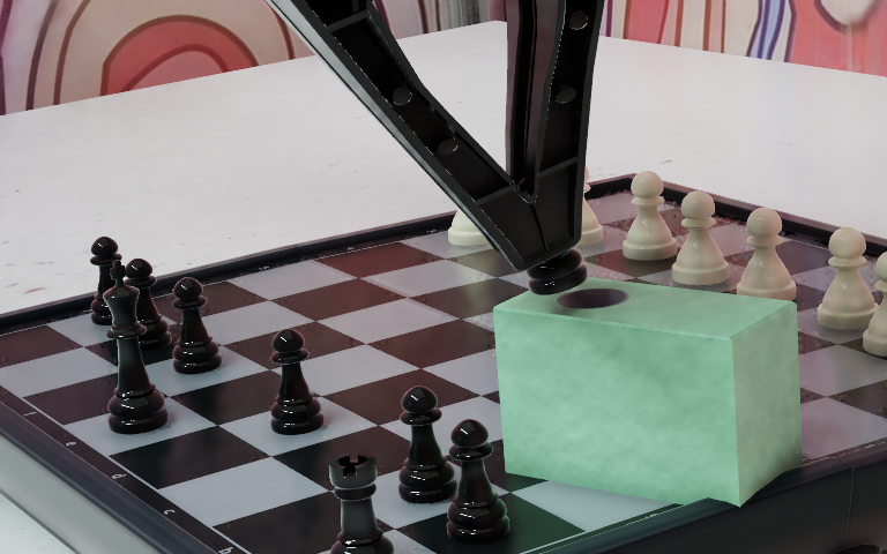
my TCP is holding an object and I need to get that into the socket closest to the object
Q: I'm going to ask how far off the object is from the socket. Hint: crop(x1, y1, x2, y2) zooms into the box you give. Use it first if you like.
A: crop(410, 230, 650, 470)
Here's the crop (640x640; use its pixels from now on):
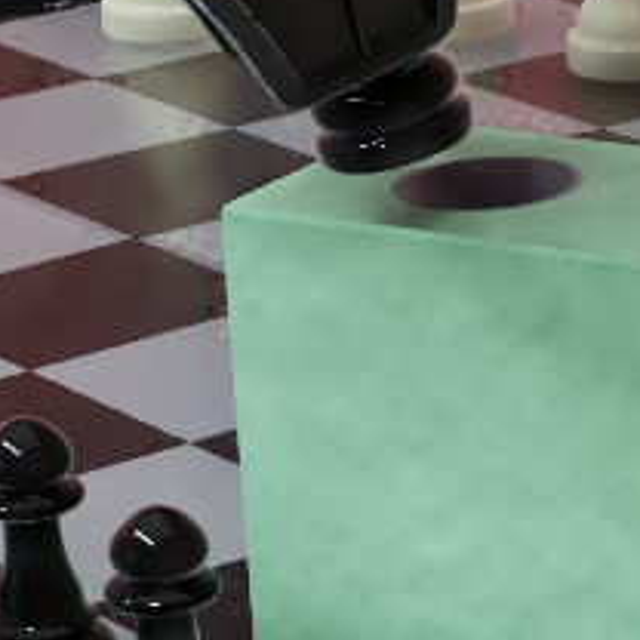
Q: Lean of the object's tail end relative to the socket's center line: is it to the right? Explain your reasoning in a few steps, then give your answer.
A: Bottom at (399,142)
10 mm back along its center line: (363,21)
If it were straight, that would be at (390,14)
The difference has a component of 27.3 px to the left
At about 13.45 px/mm, that's 27.3 / 13.45 = 2.0 mm
Its tail end leans asin(2.0 / 10) = 12° that way, so its bottom points to the right
Final answer: No
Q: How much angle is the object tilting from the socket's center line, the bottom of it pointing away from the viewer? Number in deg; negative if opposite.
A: +4
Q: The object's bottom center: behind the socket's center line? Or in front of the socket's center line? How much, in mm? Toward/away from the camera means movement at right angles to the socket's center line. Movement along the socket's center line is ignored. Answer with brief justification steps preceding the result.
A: Bottom at (399,142), socket at (487,183)
Gap along the axis ≈ 5.6 mm
Pushed straight in, it lands at (404,213)
Its miss has a component of 24.7 px toward the viewer
Scale that way ≈ 3.77 px/mm
Offset = 24.7 / 3.77 = 6.6 mm
Final answer: 6.6 mm in front
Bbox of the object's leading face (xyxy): [321, 108, 477, 177]
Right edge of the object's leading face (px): (477,122)
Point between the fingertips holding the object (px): (326,32)
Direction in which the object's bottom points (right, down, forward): [0.28, 0.90, 0.32]
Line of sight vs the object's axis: 70°
